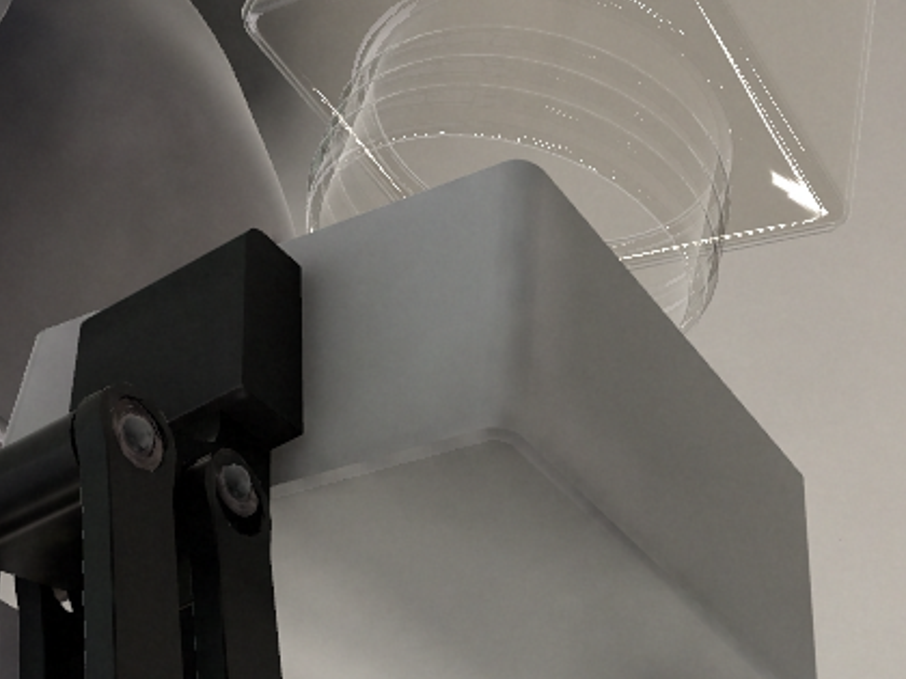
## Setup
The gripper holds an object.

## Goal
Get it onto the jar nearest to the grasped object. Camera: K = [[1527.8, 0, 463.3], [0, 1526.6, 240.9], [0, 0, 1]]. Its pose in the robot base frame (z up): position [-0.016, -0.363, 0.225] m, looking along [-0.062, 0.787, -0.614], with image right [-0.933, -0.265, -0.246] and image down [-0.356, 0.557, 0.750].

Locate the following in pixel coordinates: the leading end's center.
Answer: (430,410)

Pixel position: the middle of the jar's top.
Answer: (498,272)

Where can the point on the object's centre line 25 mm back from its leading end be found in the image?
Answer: (404,643)

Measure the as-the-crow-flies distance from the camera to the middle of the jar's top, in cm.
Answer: 17.0 cm

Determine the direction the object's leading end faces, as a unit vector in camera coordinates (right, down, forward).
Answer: [0.08, -0.77, 0.63]

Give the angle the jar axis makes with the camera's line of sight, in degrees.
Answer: 52.8°

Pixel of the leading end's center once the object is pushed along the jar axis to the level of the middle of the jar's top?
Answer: (482,246)

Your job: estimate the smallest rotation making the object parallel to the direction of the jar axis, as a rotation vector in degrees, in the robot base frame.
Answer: [-3, 9, 0]

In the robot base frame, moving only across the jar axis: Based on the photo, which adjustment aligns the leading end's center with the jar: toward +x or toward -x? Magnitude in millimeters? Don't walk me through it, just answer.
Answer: -x, 2.9 mm

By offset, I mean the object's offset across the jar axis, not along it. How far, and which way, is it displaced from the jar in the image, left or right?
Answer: 2.5 mm left

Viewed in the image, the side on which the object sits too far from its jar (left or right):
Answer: Left

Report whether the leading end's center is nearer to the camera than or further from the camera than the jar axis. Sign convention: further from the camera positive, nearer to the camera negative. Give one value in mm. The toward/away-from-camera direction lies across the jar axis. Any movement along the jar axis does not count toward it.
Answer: -3.6

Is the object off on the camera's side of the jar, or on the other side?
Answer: the camera's side

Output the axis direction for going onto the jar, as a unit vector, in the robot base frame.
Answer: [0.00, 0.00, -1.00]

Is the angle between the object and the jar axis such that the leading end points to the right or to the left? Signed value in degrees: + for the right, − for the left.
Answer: -9.3

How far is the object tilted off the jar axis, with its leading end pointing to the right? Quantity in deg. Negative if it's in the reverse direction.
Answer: -9.3

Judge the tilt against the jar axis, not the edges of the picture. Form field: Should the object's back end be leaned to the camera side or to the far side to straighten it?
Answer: The back end should be leaned 1.7° to the far side.

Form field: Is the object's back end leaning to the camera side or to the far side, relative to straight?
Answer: The back end leans 1.7° to the camera side.
